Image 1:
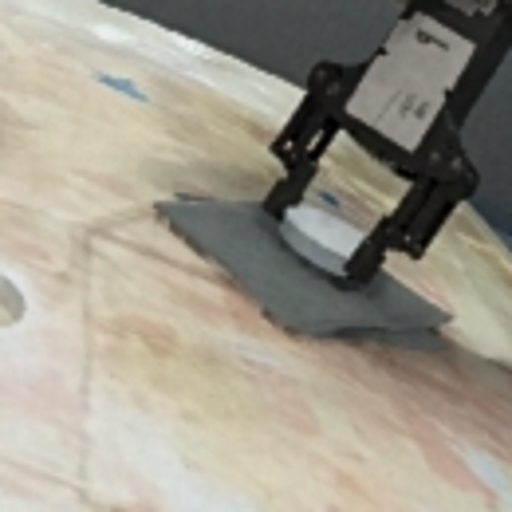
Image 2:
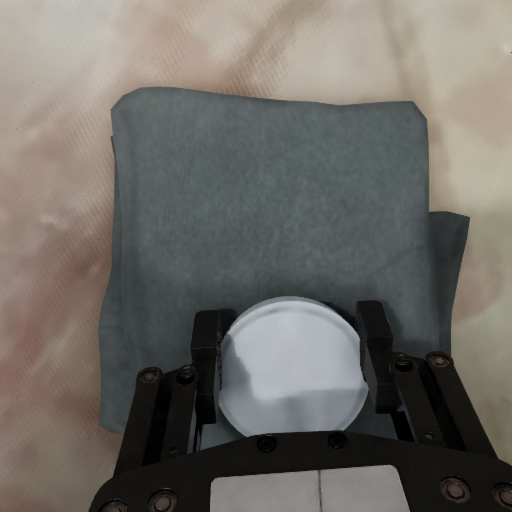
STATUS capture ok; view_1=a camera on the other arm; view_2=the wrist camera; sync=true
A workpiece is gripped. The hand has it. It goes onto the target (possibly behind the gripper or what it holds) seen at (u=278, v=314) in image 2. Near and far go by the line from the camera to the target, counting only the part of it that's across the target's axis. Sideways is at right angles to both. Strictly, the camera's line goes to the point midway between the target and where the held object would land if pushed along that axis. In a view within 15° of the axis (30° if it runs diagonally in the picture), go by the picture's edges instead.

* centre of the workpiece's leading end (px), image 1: (326, 250)
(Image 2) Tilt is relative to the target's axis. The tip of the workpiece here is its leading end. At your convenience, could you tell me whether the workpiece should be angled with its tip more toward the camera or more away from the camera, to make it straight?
Toward
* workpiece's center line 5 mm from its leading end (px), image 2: (290, 371)
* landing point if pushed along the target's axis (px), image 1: (322, 258)
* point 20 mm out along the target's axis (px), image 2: (281, 337)
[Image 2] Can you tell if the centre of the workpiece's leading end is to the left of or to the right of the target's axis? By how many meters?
right, 0.0013 m
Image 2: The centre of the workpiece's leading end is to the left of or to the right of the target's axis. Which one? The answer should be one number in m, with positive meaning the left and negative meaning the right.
-0.0013
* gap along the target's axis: 0.0043 m
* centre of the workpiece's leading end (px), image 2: (289, 365)
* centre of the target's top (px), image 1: (308, 260)
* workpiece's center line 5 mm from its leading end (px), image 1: (330, 241)
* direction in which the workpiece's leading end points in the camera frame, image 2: [0.00, -0.18, 0.98]
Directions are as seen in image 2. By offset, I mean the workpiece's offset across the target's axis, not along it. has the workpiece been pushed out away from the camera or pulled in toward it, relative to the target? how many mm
pushed out away from the camera, 17.3 mm
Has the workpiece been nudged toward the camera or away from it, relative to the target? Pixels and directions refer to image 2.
Away from it
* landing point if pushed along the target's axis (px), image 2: (288, 360)
